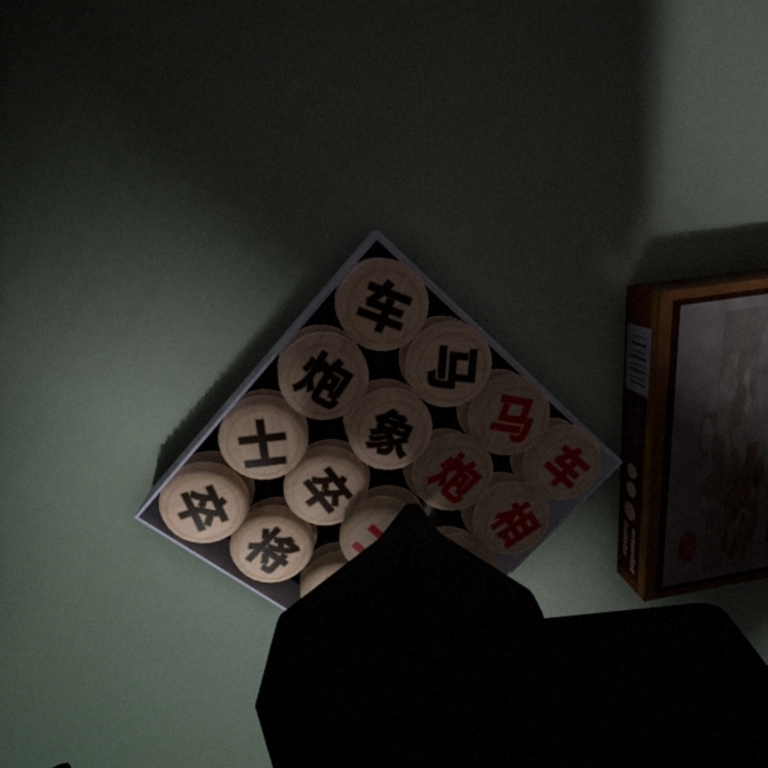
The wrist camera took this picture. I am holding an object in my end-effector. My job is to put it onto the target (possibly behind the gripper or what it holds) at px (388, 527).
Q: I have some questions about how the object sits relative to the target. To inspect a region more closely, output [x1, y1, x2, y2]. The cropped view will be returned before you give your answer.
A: [280, 470, 440, 630]
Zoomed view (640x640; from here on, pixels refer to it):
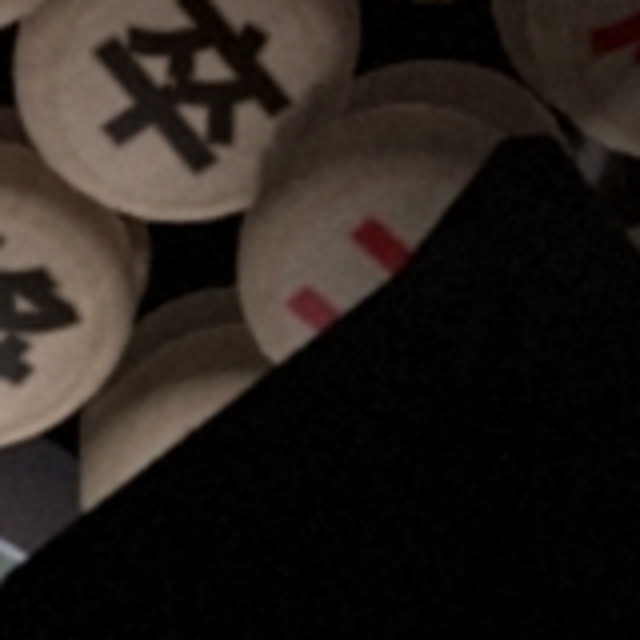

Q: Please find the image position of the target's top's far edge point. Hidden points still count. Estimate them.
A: (464, 349)

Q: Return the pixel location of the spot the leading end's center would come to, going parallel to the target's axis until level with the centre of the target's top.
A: (391, 181)

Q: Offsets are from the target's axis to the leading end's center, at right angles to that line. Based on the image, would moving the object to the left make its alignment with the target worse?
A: Yes

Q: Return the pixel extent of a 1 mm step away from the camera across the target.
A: 10.1

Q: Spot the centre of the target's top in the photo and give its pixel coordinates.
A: (433, 229)

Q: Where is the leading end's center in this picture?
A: (404, 234)

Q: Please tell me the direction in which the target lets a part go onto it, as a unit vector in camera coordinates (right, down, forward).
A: [-0.14, -0.28, 0.95]

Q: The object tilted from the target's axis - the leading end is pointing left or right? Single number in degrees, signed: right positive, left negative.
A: 5

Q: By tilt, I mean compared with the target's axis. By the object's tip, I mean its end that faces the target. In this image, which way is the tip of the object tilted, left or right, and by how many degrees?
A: Right, 5 degrees

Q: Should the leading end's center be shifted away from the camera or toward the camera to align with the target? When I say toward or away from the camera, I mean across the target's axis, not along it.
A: away

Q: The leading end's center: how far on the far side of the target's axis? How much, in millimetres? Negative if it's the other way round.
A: -5.6

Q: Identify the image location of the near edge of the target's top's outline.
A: (401, 104)
